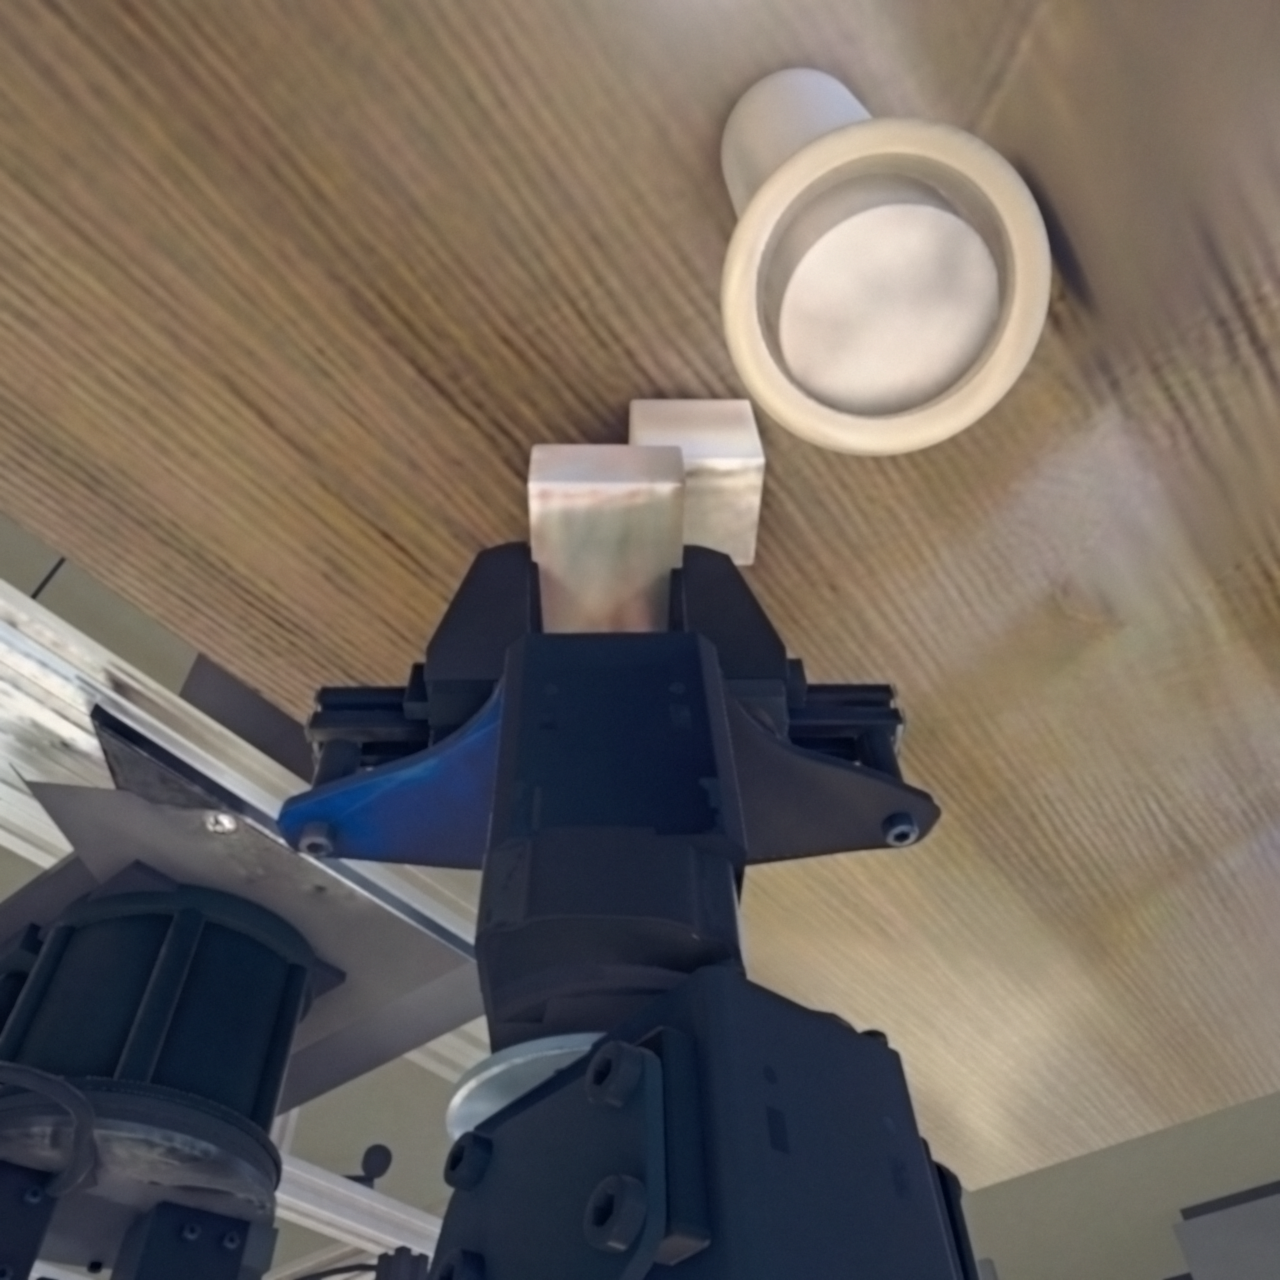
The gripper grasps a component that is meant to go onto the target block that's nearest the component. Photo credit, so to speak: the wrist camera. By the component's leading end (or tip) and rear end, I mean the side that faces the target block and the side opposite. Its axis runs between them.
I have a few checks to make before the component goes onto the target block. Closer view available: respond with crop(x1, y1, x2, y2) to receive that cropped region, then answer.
crop(420, 320, 910, 810)
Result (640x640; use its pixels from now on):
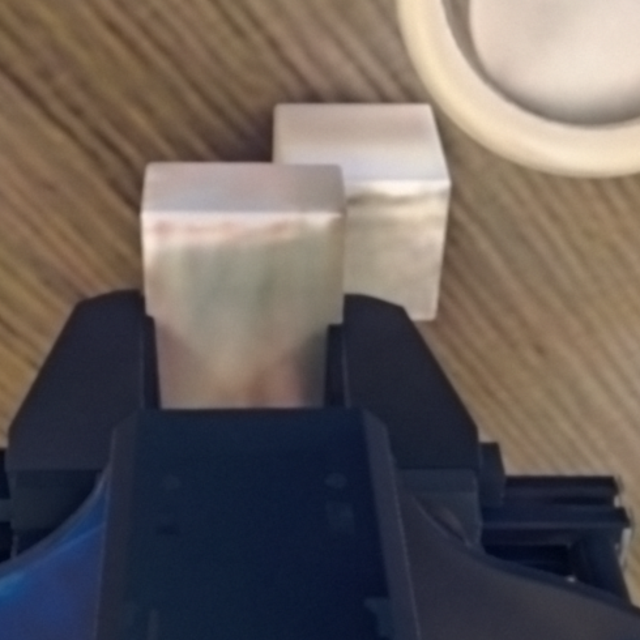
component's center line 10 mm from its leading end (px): (244,364)
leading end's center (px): (244,327)
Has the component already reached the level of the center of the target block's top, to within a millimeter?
no
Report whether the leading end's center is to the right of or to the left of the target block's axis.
left
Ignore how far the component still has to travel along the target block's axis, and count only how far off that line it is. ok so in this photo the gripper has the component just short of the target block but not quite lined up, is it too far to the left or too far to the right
too far to the left
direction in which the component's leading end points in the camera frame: [-0.03, -0.63, 0.78]
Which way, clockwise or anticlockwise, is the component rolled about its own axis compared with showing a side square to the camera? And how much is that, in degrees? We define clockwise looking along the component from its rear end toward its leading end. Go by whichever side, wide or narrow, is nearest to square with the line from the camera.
1° clockwise
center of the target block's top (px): (360,254)
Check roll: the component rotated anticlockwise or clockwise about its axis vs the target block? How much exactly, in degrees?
0°
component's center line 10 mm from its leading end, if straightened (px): (244,364)
